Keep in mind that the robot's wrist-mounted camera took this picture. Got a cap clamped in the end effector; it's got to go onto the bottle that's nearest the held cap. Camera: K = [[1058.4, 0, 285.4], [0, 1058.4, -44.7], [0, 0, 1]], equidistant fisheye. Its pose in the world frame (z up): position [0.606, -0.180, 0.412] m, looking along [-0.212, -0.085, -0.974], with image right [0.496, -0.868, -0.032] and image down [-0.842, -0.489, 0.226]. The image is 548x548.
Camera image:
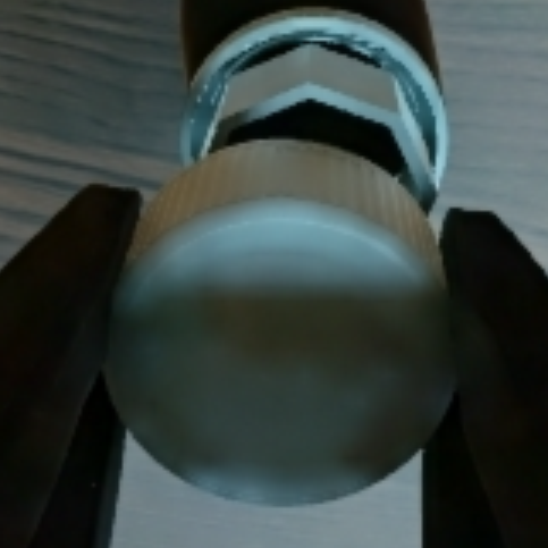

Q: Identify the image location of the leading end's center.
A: [283, 289]
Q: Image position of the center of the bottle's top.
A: [312, 199]
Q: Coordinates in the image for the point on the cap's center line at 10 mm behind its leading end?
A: [281, 338]
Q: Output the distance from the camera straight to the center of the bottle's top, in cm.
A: 10.5 cm
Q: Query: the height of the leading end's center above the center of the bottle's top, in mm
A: 9 mm
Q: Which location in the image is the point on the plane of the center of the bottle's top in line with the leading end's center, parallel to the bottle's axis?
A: [286, 245]
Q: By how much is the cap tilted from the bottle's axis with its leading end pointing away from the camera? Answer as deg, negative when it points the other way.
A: 7
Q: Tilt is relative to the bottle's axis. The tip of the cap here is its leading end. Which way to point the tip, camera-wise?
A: Toward the camera.
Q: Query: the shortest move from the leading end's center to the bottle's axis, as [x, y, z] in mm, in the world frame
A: [5.8, 0.4, 0.0]
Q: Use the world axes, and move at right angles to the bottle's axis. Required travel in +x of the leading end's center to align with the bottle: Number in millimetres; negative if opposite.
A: 6
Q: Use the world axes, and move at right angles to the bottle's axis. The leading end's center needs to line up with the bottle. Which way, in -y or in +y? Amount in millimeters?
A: 0 mm
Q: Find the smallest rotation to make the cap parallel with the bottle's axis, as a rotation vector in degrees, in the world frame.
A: [3, -6, 0]
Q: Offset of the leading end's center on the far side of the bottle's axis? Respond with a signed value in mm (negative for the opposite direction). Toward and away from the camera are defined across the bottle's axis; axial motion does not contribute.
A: 5
